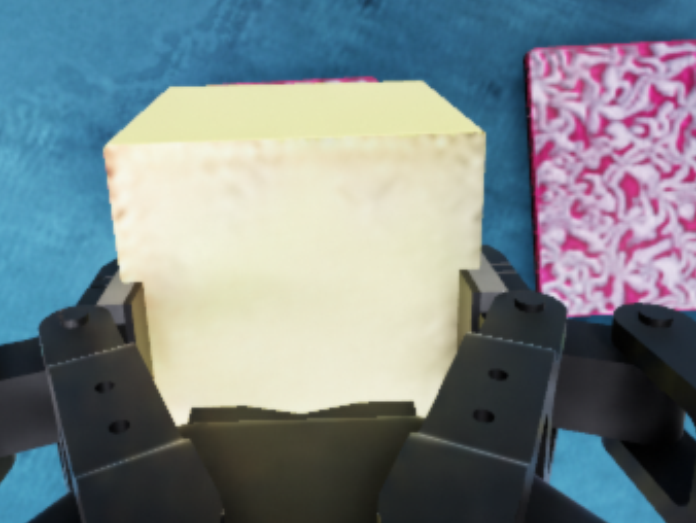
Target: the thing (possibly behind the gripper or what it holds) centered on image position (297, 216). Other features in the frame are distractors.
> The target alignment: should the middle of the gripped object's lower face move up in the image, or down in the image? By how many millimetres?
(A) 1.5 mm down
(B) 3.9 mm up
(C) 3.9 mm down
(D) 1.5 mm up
C
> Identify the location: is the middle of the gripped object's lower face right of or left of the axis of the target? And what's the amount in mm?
0.8 mm right
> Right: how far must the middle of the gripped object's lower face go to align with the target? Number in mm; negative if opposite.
-0.8
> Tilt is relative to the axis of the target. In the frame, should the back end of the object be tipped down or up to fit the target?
up
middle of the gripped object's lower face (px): [301, 207]
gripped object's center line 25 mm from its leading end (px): [302, 240]
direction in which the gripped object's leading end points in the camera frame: [0.00, -0.28, 0.96]
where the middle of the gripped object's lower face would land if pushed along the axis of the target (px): [300, 204]
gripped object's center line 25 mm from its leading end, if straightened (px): [302, 213]
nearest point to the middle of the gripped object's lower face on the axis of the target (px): [298, 220]
